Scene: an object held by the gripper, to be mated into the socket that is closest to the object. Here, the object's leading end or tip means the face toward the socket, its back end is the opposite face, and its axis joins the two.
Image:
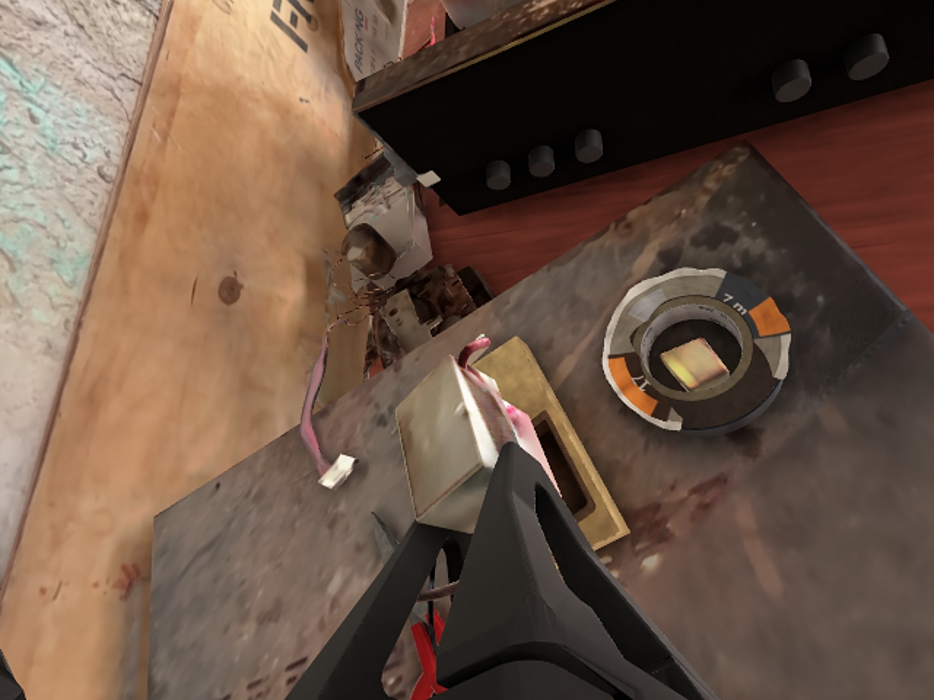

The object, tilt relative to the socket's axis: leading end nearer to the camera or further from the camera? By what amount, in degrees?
nearer, 12.9°
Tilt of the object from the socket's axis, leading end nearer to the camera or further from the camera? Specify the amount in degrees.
nearer, 12.9°
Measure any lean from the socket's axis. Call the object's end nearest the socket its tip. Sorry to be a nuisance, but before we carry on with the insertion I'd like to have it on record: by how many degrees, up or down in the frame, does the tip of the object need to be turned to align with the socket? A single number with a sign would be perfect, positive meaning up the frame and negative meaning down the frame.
+2.0°
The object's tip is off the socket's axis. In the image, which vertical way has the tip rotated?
Down
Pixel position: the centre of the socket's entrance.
(542, 476)
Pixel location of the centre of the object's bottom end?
(523, 471)
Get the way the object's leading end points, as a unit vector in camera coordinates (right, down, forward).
[0.64, 0.37, 0.67]
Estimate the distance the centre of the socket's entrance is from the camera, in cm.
20.2 cm
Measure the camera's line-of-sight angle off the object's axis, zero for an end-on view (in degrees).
36.1°
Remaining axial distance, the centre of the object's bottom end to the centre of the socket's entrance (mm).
19 mm
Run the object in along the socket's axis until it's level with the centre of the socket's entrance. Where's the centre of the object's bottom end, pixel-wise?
(541, 476)
